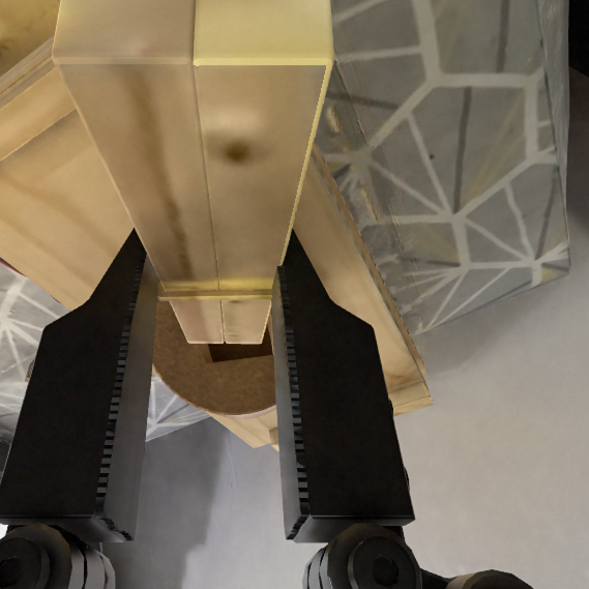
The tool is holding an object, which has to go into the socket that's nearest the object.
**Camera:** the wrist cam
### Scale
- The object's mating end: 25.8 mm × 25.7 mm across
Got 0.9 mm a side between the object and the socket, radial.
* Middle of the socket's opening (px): [233, 320]
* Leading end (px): [221, 304]
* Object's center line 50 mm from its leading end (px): [215, 241]
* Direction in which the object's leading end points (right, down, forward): [0.01, 0.32, 0.95]

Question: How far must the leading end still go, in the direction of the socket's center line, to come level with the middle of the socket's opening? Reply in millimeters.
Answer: Unclear when looking along the axis: roughly 9 to 26 mm. A look from the side would settle it.
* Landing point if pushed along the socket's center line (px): [225, 316]

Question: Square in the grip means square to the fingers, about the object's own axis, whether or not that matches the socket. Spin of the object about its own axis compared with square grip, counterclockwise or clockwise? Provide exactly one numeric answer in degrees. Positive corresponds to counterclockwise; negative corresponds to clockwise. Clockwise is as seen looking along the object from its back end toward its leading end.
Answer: -1

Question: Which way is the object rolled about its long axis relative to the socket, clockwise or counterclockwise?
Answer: Clockwise

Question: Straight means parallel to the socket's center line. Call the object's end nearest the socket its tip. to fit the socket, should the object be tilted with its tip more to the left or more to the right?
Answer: right

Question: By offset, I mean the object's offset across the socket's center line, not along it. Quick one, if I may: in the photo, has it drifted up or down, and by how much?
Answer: Up, 1.7 mm

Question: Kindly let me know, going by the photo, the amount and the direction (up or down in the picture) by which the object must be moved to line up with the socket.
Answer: Down, 1.7 mm
